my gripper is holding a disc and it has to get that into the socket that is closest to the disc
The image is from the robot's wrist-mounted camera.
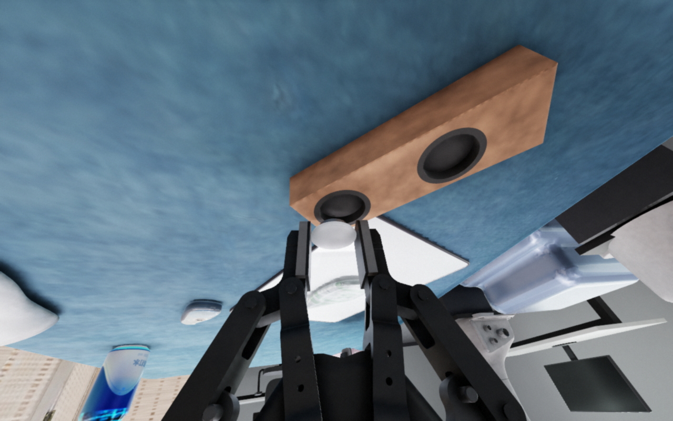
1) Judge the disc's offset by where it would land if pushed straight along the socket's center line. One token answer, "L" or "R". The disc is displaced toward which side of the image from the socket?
L
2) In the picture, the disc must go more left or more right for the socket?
More right
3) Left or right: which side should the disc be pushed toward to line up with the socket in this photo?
right
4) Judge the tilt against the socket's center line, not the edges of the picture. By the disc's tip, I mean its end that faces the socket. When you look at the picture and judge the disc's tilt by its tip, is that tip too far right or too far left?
The tip is too far right.
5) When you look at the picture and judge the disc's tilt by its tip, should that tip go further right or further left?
The tip should go further left.
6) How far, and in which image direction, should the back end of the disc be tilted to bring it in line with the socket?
4° to the right
